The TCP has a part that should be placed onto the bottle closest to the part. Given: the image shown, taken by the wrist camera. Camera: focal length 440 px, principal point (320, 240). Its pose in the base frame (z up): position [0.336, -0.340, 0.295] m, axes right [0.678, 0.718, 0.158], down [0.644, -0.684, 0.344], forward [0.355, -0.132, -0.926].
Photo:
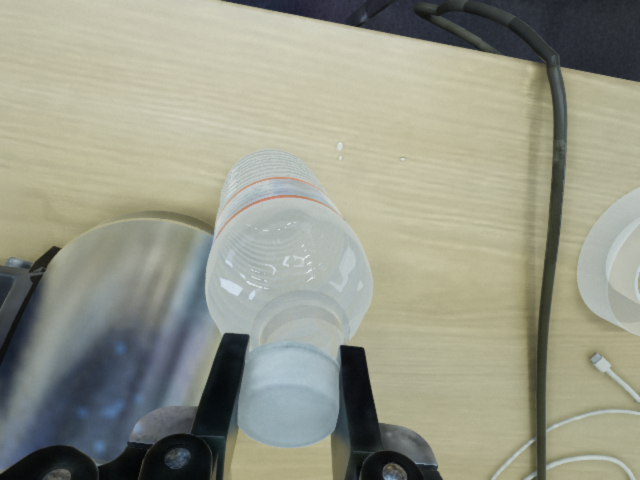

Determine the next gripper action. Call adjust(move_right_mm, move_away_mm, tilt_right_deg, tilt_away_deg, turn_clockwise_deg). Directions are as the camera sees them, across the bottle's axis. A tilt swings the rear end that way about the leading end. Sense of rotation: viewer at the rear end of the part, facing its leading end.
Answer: adjust(5.4, -1.1, 10, -11, 0)
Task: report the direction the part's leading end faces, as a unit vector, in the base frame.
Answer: [-0.04, 0.25, -0.97]
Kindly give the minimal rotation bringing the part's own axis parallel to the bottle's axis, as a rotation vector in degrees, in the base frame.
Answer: [-15, -3, 0]
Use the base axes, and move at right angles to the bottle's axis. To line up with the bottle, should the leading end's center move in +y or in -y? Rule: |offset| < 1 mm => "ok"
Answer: +y
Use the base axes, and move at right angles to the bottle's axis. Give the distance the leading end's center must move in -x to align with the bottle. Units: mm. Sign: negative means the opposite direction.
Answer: -2.3
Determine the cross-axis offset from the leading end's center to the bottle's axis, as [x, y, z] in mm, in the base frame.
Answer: [2.3, 5.0, 0.0]
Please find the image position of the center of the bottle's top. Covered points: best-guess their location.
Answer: (305, 357)
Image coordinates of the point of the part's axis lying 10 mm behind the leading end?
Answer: (287, 411)
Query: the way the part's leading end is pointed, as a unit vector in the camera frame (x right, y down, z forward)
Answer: [0.00, -0.53, 0.85]
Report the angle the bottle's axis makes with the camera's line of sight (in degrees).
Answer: 36°
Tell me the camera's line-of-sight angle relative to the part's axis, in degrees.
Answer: 50°
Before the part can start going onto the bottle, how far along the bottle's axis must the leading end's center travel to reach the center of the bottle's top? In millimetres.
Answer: 6.4 mm
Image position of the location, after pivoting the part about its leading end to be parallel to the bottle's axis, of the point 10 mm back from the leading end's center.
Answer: (293, 404)
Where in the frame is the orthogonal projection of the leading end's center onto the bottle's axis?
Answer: (308, 371)
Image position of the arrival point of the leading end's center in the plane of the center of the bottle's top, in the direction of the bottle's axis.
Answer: (287, 364)
